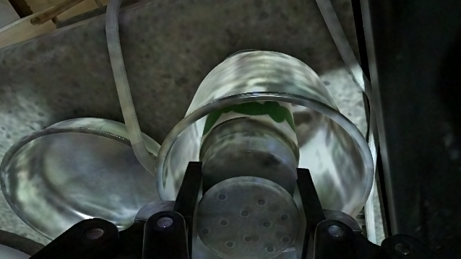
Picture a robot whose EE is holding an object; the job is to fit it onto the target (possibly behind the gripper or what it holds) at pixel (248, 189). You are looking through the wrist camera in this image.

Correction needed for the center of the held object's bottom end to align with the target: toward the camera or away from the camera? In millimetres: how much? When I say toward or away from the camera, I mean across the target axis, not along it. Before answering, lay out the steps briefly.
Leading end at (247, 216), target at (248, 189)
Gap along the axis ≈ 11.4 mm
Pushed straight on, it lands at (247, 194)
Its miss has a component of 5.1 px away from the camera
Scale that way ≈ 1.74 px/mm
Offset = 5.1 / 1.74 = 2.9 mm
So: Toward, 2.9 mm

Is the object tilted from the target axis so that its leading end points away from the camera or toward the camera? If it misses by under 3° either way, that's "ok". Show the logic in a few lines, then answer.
Leading end at (247, 216)
10 mm back along its center line: (246, 236)
If it were straight, that would be at (246, 239)
The difference has a component of 2.3 px toward the camera
At about 1.8 px/mm, that's 2.3 / 1.8 = 1.3 mm
Its tail end leans asin(1.3 / 10) = 7° that way, so its leading end points away from the camera
So: Away

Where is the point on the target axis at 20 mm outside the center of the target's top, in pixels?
(247, 230)

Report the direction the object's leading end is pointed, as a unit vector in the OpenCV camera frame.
[0.00, -0.40, 0.91]

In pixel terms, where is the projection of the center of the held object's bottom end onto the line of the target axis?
(247, 211)
